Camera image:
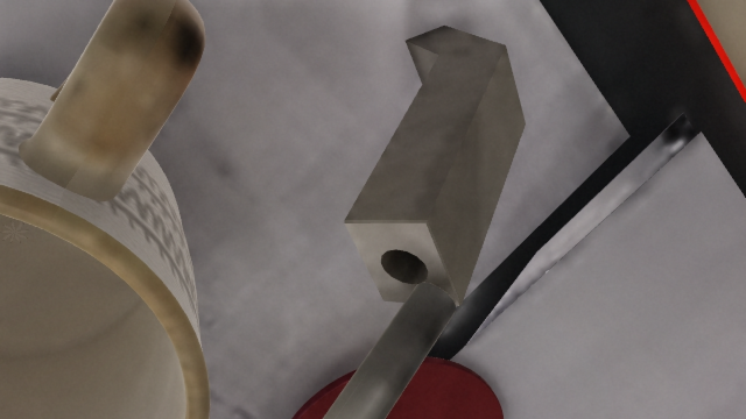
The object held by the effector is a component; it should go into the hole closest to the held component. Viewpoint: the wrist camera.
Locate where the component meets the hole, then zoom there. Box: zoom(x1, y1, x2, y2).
zoom(250, 139, 530, 419)
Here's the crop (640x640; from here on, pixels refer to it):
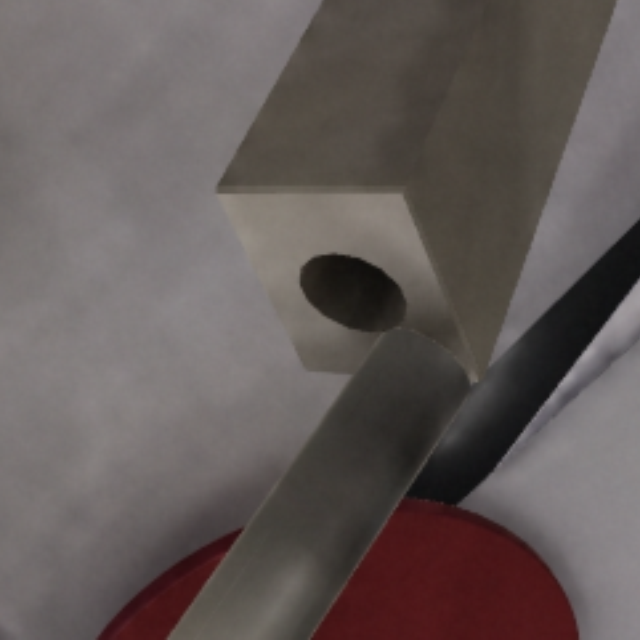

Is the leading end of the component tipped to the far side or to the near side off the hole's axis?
Near side

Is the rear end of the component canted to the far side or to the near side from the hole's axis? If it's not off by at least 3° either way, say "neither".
Far side

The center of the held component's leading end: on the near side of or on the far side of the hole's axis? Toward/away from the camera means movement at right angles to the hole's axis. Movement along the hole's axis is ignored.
Far side

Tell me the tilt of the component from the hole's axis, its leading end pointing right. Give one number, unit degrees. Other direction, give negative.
+11
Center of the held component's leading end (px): (429, 357)
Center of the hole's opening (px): (352, 293)
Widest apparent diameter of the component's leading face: 105 px
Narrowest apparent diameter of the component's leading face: 40 px
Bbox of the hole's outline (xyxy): [299, 253, 407, 332]
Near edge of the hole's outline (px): (365, 260)
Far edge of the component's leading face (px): (422, 377)
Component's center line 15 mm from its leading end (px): (333, 498)
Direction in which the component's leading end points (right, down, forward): [0.56, -0.71, 0.43]
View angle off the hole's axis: 53°
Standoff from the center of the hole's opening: 2.5 mm
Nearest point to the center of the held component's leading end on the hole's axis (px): (342, 315)
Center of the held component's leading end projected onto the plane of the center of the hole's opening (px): (438, 335)
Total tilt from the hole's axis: 17°
